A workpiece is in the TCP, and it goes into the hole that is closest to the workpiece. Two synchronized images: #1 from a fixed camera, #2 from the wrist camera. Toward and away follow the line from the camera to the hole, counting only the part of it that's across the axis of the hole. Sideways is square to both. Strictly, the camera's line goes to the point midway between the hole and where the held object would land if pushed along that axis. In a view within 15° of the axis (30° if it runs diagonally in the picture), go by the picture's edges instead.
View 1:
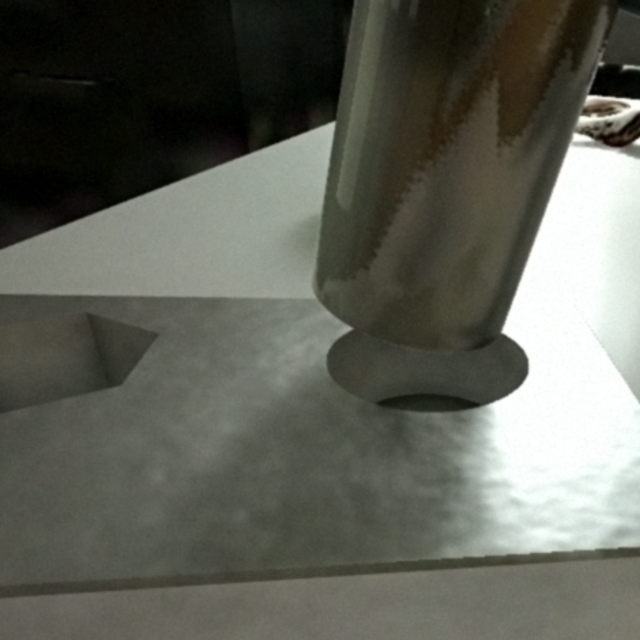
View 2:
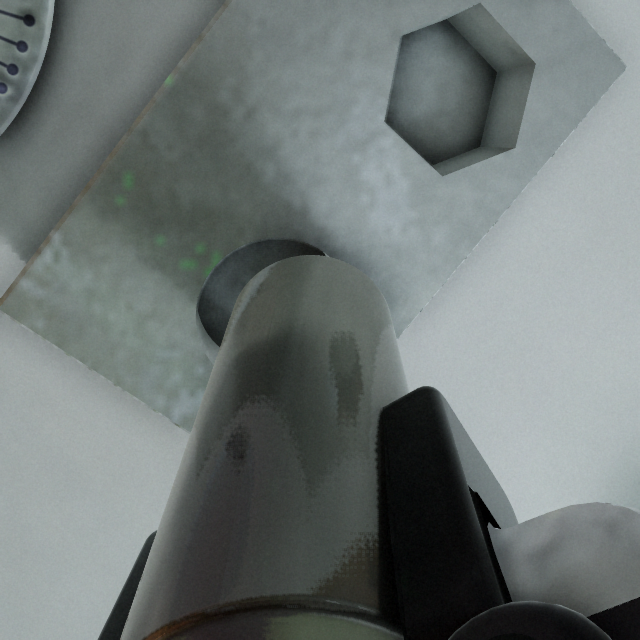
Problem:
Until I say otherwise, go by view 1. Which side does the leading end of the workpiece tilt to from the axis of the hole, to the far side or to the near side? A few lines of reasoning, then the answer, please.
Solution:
If it were straight, the workpiece would be seen about 67° from end-on
It's seen about 65° from end-on
Its back end leans 67 - 65 = 2° to the near side, so its leading end points to the far side
Answer: Far side
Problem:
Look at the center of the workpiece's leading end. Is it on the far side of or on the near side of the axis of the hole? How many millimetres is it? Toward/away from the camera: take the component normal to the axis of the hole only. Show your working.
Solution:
View 1: leading end at (410, 302), hole at (430, 357)
View 2: leading end at (311, 330), hole at (277, 317)
Let g be the gap along the axis, d the offset away from view 1's camera, and s the offset to the right in view 1
s ≈ -3.4 mm
In view 1 it looks 9.0 mm out along the axis: 0.88 g + 0.47 d + 0.01 s = 9.0
In view 2 it looks 5.2 mm out along the axis: 0.29 g + 0.86 d + 0.42 s = 5.2
Solving: g = 7.5 mm, d = 5.2 mm
Answer: 5.2 mm to the far side
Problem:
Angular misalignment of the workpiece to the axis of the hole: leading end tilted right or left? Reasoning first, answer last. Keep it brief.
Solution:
Leading end at (410, 302)
30 mm back along its center line: (459, 114)
If it were straight, that would be at (411, 103)
The difference has a component of 48.6 px right
At about 7.18 px/mm, that's 48.6 / 7.18 = 6.8 mm
Its back end leans asin(6.8 / 30) = 13° that way, so its leading end points left
Answer: Left
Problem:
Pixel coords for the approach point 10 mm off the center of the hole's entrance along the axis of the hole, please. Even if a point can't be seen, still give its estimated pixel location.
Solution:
(431, 301)
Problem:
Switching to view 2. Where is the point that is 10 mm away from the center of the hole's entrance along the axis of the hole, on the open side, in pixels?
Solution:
(282, 330)
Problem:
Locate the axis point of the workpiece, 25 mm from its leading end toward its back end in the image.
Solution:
(308, 394)
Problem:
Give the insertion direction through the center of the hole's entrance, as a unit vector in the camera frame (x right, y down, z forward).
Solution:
[-0.18, -0.27, 0.95]
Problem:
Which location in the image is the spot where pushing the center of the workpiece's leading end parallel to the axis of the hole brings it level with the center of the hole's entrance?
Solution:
(305, 320)
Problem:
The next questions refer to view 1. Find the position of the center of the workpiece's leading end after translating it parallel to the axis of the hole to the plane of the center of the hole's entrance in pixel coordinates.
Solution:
(410, 342)
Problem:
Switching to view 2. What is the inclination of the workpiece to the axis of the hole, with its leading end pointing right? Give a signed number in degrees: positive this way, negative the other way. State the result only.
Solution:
+13
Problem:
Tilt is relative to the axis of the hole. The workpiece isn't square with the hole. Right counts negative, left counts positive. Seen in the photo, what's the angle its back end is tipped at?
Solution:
13°
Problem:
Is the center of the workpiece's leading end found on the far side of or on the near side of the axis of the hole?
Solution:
Far side
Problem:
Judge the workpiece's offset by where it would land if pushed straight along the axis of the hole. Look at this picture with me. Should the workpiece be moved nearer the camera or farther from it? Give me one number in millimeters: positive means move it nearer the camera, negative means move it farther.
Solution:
+3.4 mm
